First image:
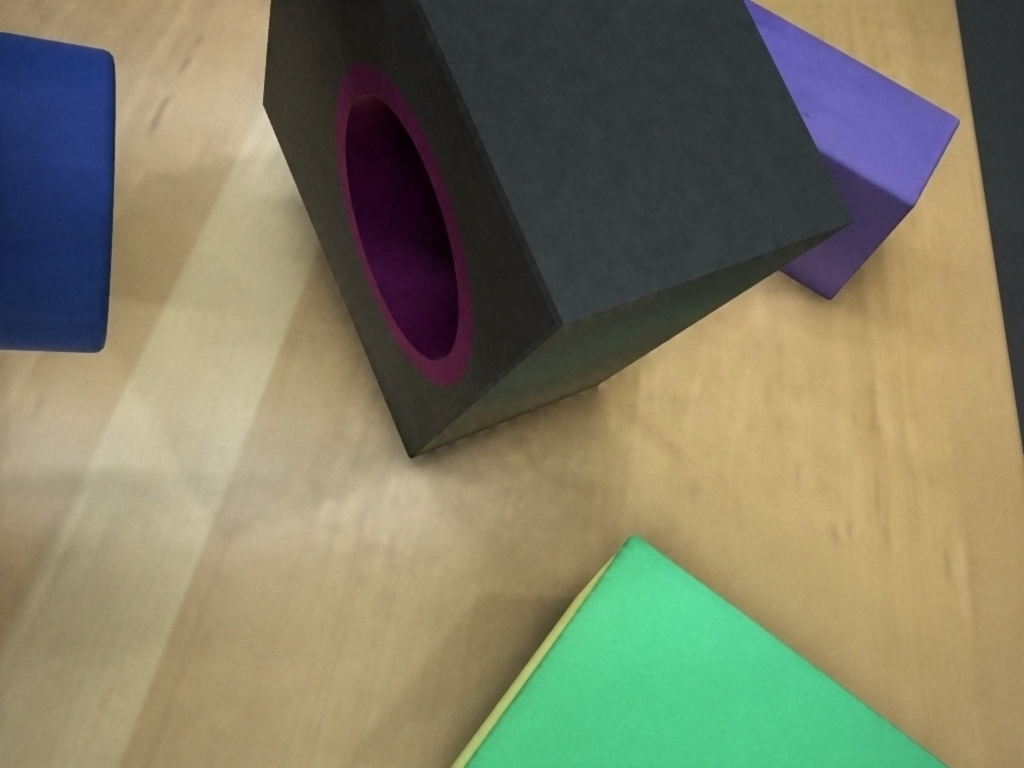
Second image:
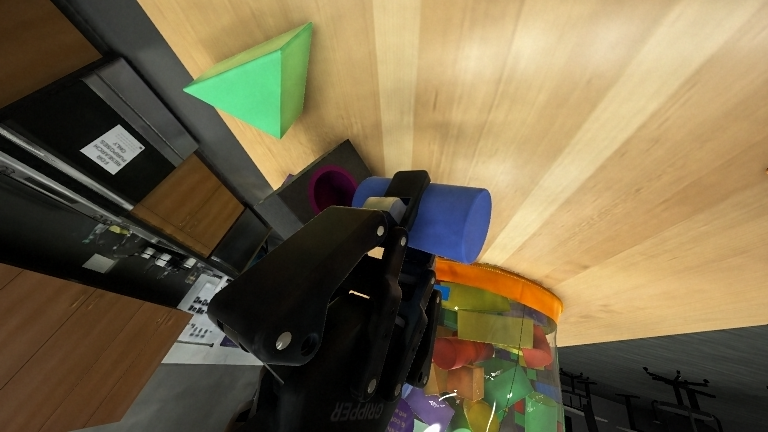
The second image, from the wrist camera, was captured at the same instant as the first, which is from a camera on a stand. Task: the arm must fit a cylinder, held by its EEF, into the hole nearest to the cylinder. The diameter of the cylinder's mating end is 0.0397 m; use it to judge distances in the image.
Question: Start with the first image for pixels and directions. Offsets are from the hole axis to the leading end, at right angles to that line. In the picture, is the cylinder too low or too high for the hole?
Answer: It's too high in the picture.
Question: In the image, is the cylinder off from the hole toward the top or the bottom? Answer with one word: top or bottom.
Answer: top
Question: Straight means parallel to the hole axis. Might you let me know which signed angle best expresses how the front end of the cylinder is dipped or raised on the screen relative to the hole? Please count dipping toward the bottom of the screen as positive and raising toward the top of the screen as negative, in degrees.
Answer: +21°
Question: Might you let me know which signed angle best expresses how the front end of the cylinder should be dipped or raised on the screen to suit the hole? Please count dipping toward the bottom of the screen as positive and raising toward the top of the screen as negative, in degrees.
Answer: -21°
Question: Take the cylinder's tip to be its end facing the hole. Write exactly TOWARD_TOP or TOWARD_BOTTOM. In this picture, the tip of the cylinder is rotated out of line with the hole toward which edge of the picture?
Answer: TOWARD_BOTTOM
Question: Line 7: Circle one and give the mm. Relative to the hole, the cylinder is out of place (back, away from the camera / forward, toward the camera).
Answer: Forward, toward the camera, 4.7 mm
